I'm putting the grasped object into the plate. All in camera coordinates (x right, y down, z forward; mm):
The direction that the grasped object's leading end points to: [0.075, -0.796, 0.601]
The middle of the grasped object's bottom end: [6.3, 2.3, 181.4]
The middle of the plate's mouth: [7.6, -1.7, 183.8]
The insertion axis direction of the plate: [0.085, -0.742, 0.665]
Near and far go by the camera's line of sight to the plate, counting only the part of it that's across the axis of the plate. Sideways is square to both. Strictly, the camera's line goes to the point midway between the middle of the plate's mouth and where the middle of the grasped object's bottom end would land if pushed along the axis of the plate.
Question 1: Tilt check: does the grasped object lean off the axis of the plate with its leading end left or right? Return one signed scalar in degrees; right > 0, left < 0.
-1
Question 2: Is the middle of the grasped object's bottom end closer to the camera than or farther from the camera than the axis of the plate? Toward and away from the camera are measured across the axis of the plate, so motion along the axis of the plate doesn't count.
farther
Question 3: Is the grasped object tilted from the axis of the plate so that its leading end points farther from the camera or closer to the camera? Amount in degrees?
5 degrees closer
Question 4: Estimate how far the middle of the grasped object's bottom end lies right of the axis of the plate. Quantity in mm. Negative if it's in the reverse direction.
-0.9
